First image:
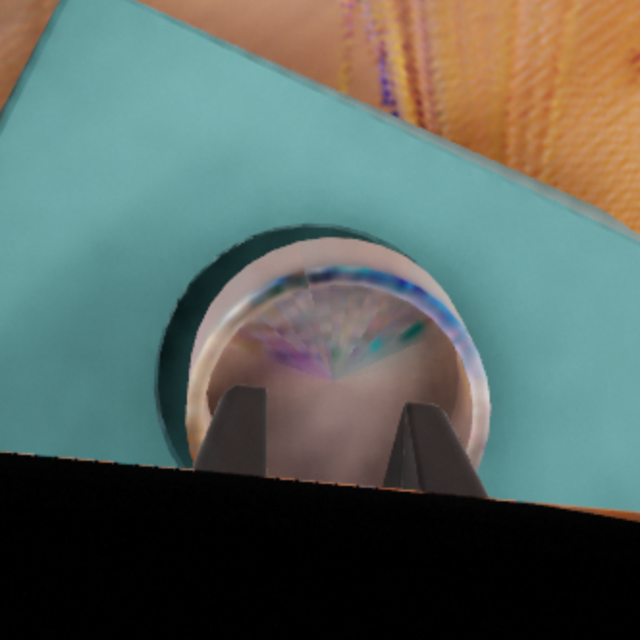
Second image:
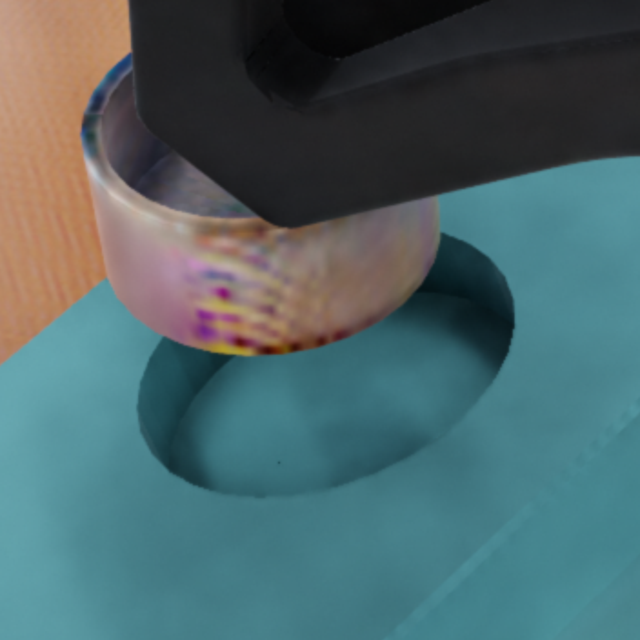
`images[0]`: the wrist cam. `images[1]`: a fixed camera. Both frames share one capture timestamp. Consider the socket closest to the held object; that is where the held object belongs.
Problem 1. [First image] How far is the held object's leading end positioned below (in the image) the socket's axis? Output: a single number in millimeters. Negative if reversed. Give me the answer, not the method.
-1.0
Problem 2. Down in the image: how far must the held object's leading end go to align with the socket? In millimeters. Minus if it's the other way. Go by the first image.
+1.0
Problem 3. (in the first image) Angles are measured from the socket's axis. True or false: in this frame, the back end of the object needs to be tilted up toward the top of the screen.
True
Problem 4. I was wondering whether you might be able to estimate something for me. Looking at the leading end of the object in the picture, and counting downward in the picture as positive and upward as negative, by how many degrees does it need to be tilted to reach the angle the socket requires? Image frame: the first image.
+14°
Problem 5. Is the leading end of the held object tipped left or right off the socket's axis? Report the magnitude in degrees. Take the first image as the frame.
0 deg
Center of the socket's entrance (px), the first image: (313, 380)
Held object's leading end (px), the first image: (331, 375)
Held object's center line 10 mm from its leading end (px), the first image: (337, 407)
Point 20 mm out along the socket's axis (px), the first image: (321, 390)
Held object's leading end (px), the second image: (270, 236)
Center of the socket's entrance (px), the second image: (321, 354)
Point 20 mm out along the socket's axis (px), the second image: (240, 165)
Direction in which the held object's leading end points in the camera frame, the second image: [0.16, 0.74, 0.66]
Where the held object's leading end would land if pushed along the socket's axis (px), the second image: (316, 343)
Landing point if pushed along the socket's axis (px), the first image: (326, 370)
